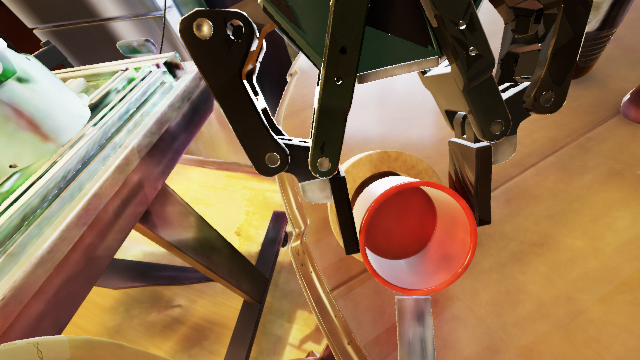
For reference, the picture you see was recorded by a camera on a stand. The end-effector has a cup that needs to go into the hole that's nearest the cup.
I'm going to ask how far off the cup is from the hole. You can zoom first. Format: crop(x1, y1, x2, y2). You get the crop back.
crop(280, 120, 450, 290)
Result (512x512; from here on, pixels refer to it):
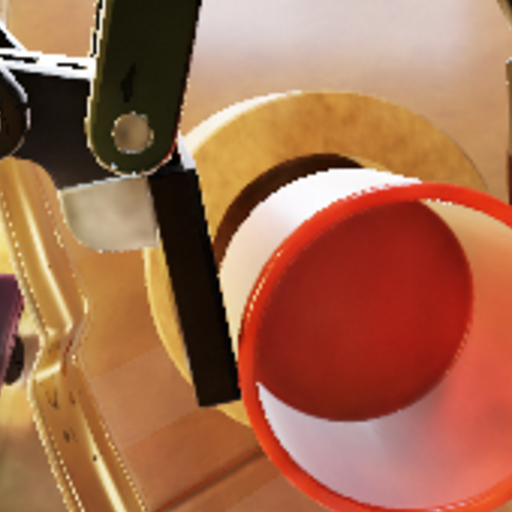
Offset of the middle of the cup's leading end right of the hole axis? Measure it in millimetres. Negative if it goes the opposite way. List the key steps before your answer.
Leading end at (347, 299), hole at (325, 269)
Gap along the axis ≈ 23.4 mm
Pushed straight in, it lands at (317, 274)
Its miss has a component of 8.5 px left
Scale that way ≈ 4.59 px/mm
Offset = 8.5 / 4.59 = 1.9 mm
Answer: -1.9
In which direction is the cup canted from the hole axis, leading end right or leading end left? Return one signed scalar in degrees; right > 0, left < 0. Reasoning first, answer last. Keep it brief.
Leading end at (347, 299)
30 mm back along its center line: (404, 348)
If it were straight, that would be at (402, 346)
The difference has a component of 1.8 px right
At about 6.66 px/mm, that's 1.8 / 6.66 = 0.3 mm
Its back end leans asin(0.3 / 30) = 1° that way, so its leading end points left
Answer: -1
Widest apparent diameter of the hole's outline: 234 px
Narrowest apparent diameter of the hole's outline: 227 px
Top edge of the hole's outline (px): (328, 152)
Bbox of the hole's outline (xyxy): [210, 153, 442, 381]
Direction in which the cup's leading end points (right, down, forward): [0.00, -0.10, 1.00]
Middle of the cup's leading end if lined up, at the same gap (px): (357, 293)
